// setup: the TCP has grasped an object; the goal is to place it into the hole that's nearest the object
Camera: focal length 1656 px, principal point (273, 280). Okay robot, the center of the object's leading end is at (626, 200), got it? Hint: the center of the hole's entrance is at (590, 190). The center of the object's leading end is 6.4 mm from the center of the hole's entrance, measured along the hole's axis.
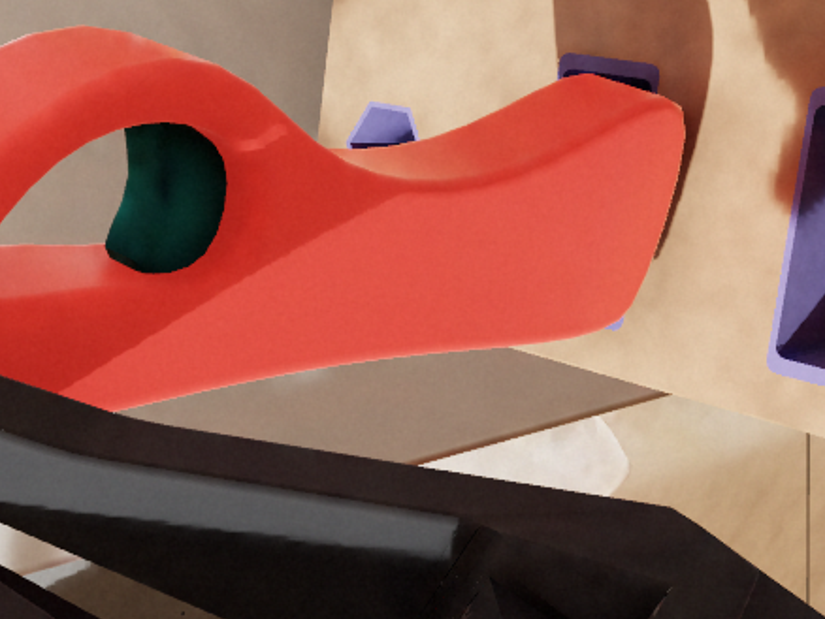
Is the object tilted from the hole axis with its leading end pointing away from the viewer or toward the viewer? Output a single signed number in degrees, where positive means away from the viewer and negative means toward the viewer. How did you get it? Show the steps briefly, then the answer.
If it were straight, the object would be seen about 32° from end-on
It's seen about 27° from end-on
Its rear end leans 32 - 27 = 5° toward the viewer, so its leading end points away from the viewer
Answer: +5
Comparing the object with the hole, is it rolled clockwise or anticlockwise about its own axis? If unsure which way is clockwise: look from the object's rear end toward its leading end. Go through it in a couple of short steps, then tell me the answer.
Across its leading end, its midline runs from (607, 266) to (646, 133)
Matched to the hole, that would run from (616, 269) to (636, 131)
So it's rolled about 8° clockwise
Answer: clockwise
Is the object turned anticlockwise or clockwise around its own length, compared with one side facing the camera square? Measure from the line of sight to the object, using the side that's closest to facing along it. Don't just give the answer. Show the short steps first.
Across its leading end, its midline runs from (607, 266) to (646, 133)
Square to the camera, that would run from (630, 270) to (622, 130)
So it's rolled about 22° clockwise
Answer: clockwise
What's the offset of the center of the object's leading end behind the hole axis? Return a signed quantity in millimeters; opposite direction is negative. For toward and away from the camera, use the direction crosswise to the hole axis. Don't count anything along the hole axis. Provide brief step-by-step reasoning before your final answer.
Leading end at (626, 200), hole at (590, 190)
Gap along the axis ≈ 6.4 mm
Pushed straight in, it lands at (649, 199)
Its miss has a component of 58.1 px toward the viewer
Scale that way ≈ 5.6 px/mm
Offset = 58.1 / 5.6 = 10.4 mm
Answer: -10.4
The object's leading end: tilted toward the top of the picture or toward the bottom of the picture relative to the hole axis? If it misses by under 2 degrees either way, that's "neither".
neither
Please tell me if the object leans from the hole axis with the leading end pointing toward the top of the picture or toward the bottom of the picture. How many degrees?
1 degree up
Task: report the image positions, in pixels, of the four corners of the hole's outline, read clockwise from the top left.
(564, 67), (652, 80), (617, 316), (532, 294)
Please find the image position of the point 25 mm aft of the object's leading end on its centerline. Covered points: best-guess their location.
(541, 206)
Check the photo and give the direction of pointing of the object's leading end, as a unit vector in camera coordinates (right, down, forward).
[0.63, -0.07, 0.77]
